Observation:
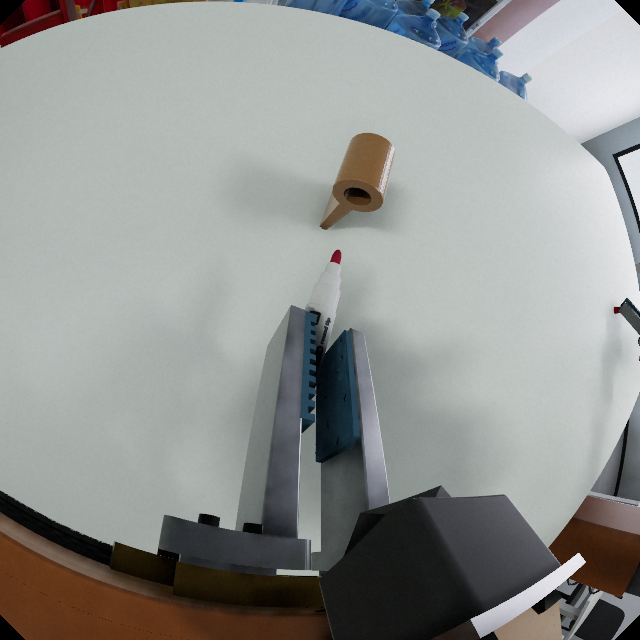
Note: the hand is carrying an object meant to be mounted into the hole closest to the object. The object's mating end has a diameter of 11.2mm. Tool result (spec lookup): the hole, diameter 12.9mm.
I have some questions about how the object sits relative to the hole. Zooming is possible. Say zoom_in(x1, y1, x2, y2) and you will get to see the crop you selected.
zoom_in(260, 100, 490, 330)
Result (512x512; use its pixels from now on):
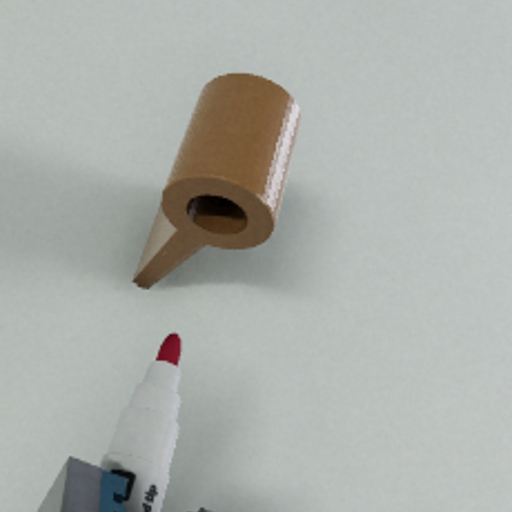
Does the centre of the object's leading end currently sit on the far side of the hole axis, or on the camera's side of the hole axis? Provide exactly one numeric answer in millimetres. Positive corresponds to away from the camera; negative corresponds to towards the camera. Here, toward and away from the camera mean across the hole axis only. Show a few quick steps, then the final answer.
Leading end at [175, 333], hole at [216, 215]
Gap along the axis ≈ 28.0 mm
Pushed straight in, it lands at [211, 218]
Its miss has a component of 4.5 px away from the camera
Scale that way ≈ 2.83 px/mm
Offset = 4.5 / 2.83 = 1.6 mm
Final answer: 1.6
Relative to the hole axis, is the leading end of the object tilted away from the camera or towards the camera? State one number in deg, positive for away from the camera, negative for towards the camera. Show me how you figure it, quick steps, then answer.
If it were straight, the object would be seen about 64° from end-on
It's seen about 63° from end-on
Its tail end leans 64 - 63 = 1° towards the camera, so its leading end points away from the camera
Final answer: 1
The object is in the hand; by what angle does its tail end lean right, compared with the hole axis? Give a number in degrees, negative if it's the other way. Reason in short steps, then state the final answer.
Leading end at [175, 333]
30 mm back along its center line: [130, 483]
If it were straight, that would be at [128, 484]
The difference has a component of 2.1 px right
At about 5.78 px/mm, that's 2.1 / 5.78 = 0.4 mm
Its tail end leans asin(0.4 / 30) = 1° that way, so its leading end points left
Final answer: 1
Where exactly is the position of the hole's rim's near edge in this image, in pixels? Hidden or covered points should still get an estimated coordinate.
[222, 197]
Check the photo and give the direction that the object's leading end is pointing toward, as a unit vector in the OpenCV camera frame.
[0.28, -0.93, 0.23]
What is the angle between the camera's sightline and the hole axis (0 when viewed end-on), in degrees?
54 degrees
